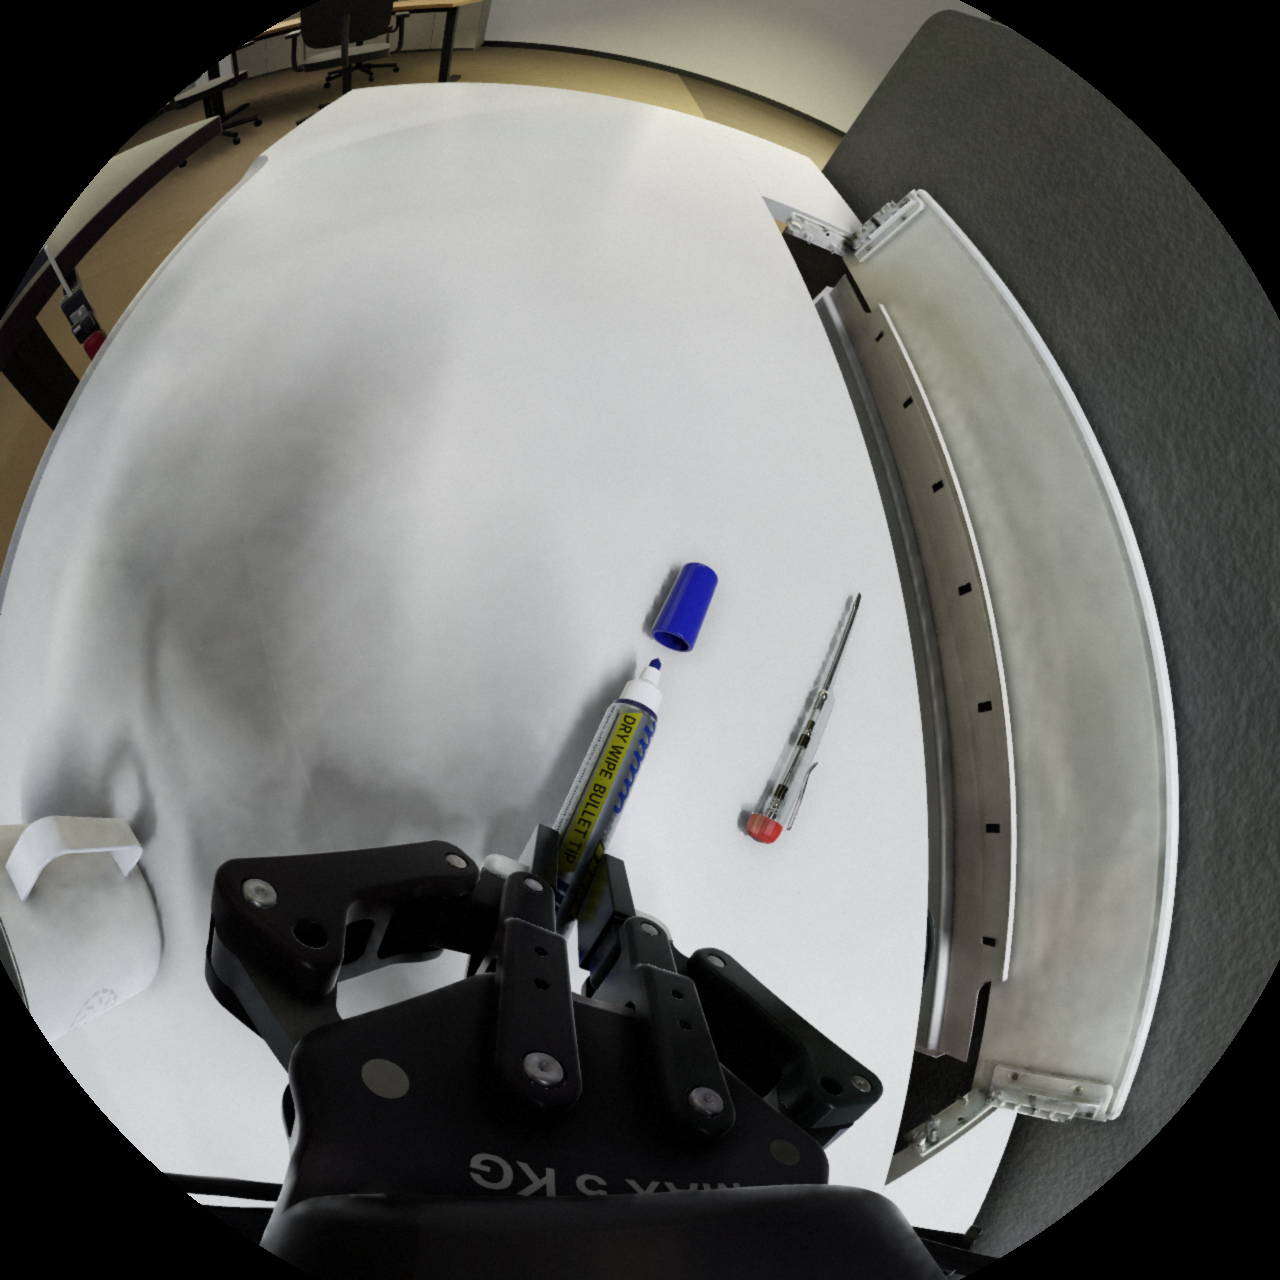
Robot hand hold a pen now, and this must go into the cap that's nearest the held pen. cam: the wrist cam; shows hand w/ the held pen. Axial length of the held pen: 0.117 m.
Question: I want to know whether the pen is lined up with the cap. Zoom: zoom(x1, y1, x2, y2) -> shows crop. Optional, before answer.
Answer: zoom(580, 600, 750, 770)
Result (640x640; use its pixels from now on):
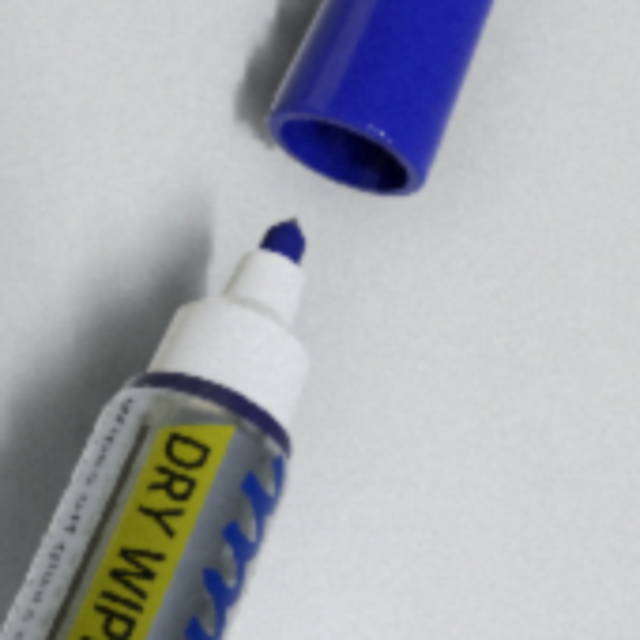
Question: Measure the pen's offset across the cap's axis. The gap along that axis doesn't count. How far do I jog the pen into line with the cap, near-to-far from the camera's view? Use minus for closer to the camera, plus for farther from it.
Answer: +9.9 mm
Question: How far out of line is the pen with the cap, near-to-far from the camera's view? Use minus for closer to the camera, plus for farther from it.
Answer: -9.9 mm
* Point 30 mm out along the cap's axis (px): [238, 397]
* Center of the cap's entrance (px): [344, 155]
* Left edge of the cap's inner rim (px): [280, 127]
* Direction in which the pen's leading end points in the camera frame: [0.36, -0.77, 0.53]
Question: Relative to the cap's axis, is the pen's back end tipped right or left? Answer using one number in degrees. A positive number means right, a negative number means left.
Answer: 1
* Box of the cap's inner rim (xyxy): [280, 118, 408, 190]
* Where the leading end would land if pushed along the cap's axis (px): [339, 116]
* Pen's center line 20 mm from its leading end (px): [227, 376]
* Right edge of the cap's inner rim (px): [407, 183]
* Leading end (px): [295, 215]
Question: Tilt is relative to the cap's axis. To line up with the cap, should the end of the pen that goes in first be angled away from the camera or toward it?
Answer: toward
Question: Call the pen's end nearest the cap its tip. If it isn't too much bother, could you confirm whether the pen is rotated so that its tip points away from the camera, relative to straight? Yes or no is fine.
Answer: Yes
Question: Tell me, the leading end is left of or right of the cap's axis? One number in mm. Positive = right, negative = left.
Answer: -2.2
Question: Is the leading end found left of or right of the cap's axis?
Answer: Left
